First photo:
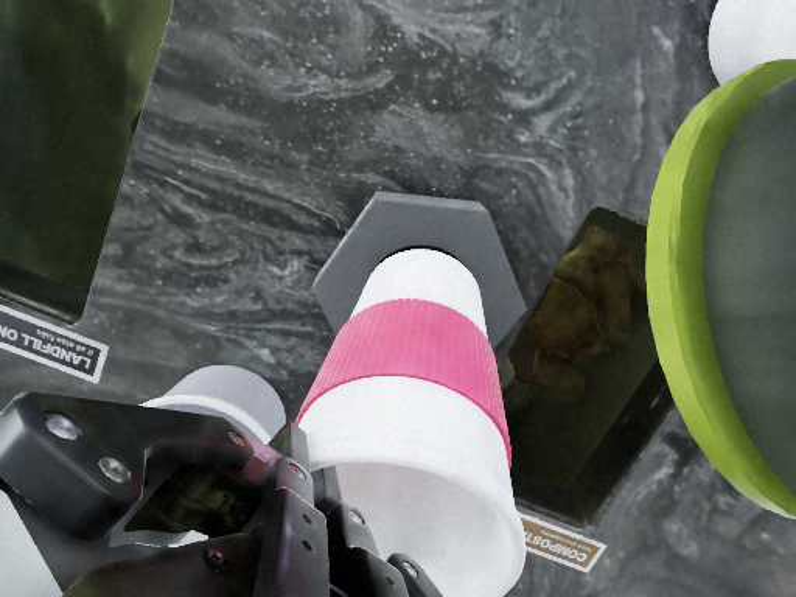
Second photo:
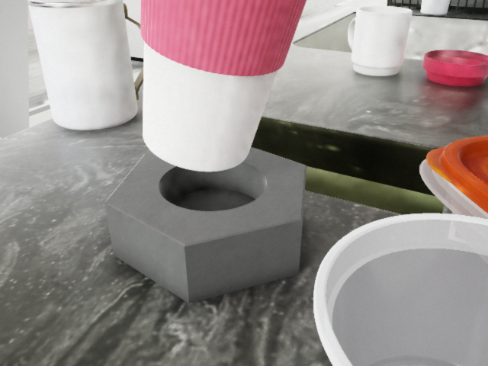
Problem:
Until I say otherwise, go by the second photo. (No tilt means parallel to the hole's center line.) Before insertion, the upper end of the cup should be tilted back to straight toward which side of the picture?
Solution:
Left

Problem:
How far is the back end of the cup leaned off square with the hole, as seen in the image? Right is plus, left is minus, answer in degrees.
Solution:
12°

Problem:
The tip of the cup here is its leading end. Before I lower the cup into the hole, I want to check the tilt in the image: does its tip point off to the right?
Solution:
No

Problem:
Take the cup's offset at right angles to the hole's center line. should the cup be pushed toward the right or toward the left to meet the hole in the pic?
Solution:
toward the right

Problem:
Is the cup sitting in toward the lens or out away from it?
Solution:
out

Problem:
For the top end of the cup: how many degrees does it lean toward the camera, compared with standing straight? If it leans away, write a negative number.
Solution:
+9°
